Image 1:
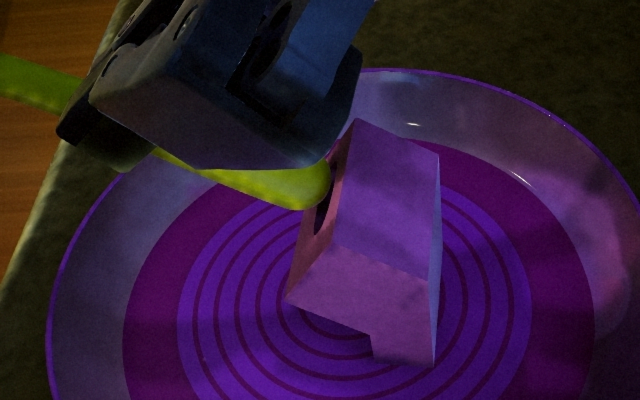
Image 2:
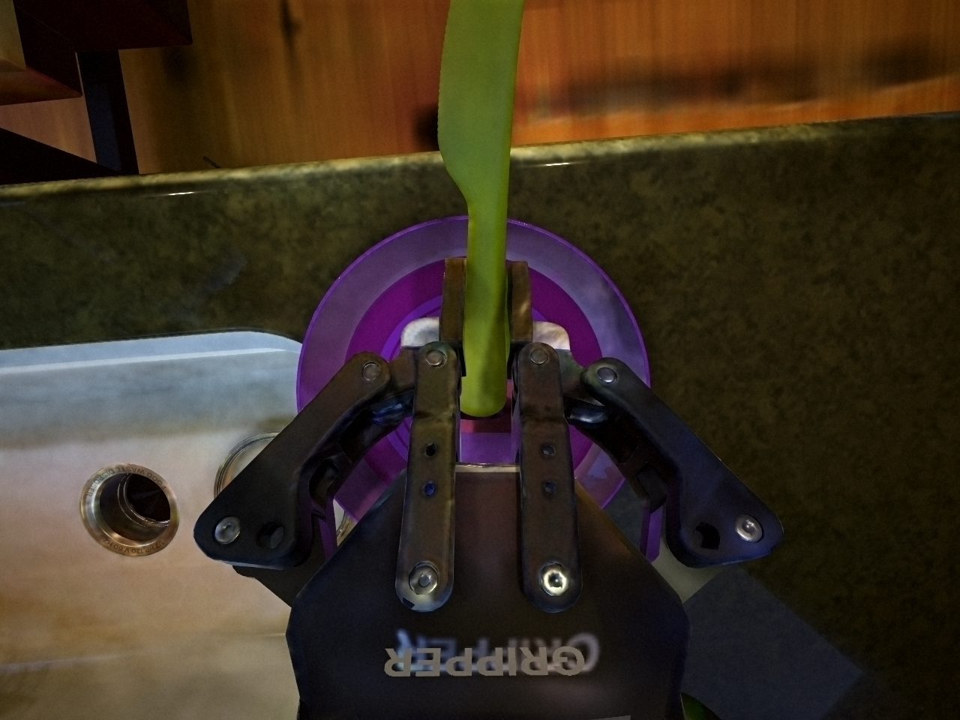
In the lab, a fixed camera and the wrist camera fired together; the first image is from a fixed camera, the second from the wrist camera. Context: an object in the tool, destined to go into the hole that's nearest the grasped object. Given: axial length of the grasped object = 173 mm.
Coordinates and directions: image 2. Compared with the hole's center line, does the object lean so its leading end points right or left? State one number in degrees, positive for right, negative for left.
-0.8

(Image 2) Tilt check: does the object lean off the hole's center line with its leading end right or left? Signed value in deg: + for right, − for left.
-0.8

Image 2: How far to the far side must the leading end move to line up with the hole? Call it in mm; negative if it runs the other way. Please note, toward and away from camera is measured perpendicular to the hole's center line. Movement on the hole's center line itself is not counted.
2.8

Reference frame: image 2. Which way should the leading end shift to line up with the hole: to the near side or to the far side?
Far side

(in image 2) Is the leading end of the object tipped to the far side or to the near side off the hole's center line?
Near side

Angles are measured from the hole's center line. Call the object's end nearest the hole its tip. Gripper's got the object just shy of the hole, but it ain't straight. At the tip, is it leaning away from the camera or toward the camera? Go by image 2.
Toward
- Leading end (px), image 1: (330, 186)
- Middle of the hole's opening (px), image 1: (325, 197)
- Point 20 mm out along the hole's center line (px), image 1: (260, 169)
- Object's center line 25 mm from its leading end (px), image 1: (245, 157)
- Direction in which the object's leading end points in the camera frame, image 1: [0.94, 0.32, 0.12]
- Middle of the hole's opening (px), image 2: (475, 410)
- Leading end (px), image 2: (479, 415)
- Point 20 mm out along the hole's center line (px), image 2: (476, 378)
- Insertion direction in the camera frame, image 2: [-0.02, 0.76, 0.65]
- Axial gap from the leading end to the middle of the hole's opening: 0.2 mm
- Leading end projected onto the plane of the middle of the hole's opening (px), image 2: (479, 415)
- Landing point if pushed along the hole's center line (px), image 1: (330, 186)

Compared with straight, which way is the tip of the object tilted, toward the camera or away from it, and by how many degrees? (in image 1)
Toward the camera, 5.8°

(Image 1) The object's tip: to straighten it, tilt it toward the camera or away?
Away, by 5.8°.
